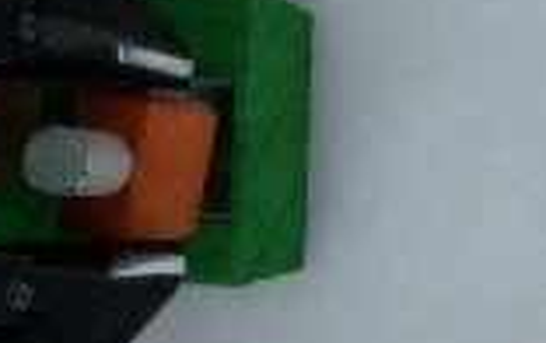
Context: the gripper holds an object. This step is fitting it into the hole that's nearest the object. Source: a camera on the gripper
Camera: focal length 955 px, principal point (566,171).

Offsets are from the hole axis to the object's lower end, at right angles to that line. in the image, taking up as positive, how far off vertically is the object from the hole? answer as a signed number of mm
-3.5 mm
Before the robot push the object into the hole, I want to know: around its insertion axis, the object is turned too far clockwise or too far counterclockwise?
Too far clockwise
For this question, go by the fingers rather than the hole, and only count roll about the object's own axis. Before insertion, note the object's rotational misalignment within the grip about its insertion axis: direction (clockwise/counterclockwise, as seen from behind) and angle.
Clockwise, 10°
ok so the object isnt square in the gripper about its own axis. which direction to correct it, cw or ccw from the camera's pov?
ccw
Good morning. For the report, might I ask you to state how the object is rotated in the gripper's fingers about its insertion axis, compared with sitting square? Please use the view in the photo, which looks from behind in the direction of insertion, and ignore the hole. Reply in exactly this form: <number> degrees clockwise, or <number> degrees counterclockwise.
10 degrees clockwise
